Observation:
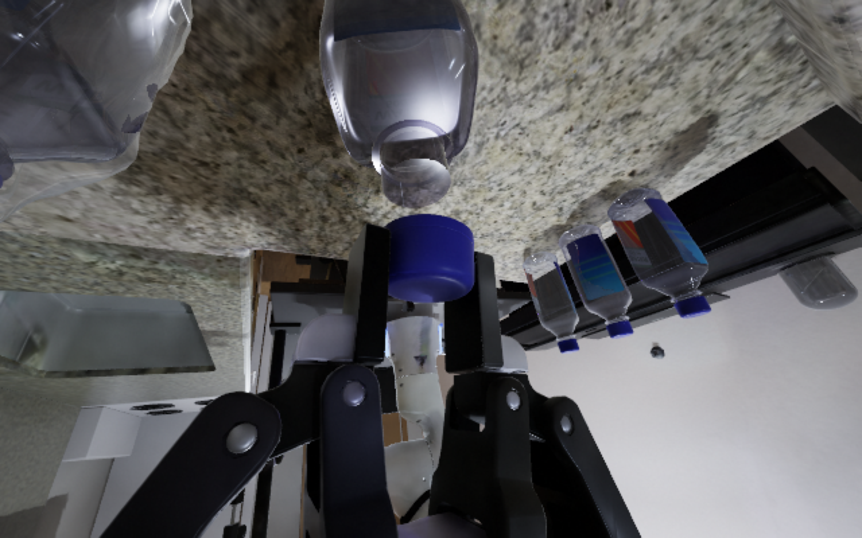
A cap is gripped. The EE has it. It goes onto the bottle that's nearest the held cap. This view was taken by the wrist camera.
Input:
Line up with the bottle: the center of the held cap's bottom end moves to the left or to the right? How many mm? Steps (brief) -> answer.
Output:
Leading end at (426,239), bottle at (416,185)
Gap along the axis ≈ 23.8 mm
Pushed straight on, it lands at (418,185)
Its miss has a component of 1.8 px to the right
Scale that way ≈ 2.71 px/mm
Offset = 1.8 / 2.71 = 0.7 mm
Answer: 0.7 mm left

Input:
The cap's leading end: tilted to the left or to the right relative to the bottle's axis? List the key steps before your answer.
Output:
Leading end at (426,239)
10 mm back along its center line: (426,266)
If it were straight, that would be at (430,265)
The difference has a component of 4.8 px to the left
At about 3.15 px/mm, that's 4.8 / 3.15 = 1.5 mm
Its tail end leans asin(1.5 / 10) = 9° that way, so its leading end points to the right
Answer: Right

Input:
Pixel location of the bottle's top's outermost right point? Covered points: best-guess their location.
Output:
(451,180)

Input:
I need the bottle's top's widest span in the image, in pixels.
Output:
69

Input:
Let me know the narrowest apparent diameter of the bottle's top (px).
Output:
49

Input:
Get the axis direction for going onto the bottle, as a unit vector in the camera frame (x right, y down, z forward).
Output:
[-0.13, -0.88, 0.45]

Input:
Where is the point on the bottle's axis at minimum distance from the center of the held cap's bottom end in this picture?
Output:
(424,239)
